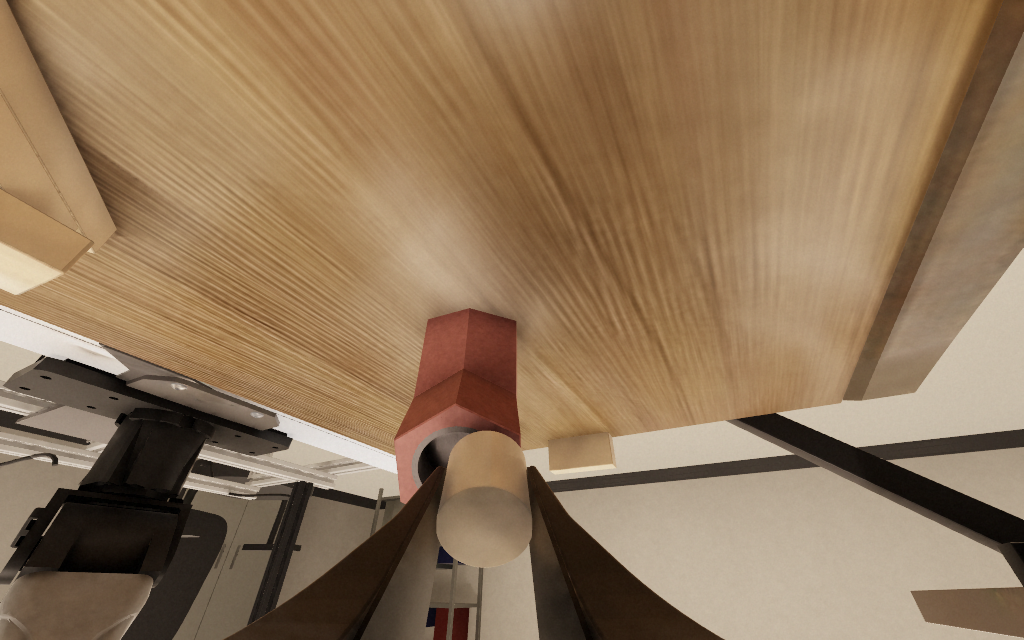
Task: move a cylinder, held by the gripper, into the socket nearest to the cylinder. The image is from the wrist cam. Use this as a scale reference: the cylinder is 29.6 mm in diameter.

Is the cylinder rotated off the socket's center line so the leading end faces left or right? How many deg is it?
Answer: 0 degrees
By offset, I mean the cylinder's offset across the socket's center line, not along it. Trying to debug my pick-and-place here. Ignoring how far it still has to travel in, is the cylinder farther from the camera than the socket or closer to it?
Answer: Closer
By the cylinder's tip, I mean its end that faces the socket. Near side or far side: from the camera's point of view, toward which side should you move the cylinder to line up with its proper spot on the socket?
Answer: Far side
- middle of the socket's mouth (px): (459, 469)
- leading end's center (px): (487, 464)
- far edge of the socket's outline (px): (456, 505)
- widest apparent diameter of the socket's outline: 83 px
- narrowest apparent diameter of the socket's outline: 72 px
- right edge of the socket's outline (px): (501, 472)
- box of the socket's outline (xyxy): [417, 432, 500, 505]
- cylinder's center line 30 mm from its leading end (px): (484, 527)
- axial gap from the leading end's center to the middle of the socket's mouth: 0.0072 m
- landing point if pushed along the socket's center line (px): (487, 453)
